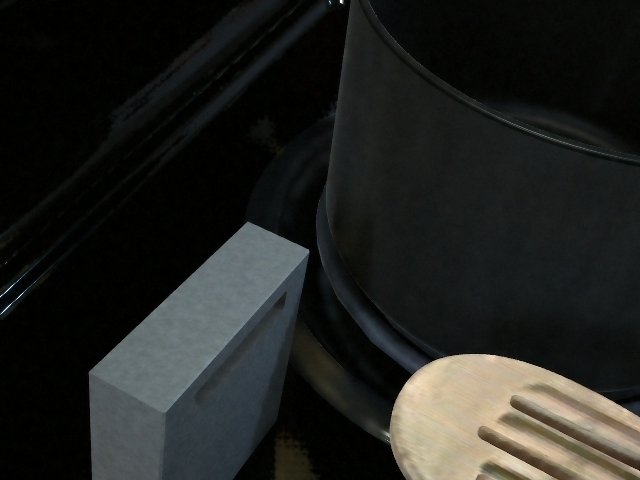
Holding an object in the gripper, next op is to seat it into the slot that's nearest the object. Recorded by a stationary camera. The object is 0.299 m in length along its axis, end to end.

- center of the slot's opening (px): (242, 350)
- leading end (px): (399, 394)
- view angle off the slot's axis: 73 deg
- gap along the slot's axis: 44.1 mm
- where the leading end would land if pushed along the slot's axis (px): (248, 319)
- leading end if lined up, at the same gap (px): (389, 425)
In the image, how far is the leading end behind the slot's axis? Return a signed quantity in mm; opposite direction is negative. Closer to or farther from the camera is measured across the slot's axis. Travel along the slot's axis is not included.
-8.0
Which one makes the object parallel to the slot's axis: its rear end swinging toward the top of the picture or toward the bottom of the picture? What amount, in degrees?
0 deg
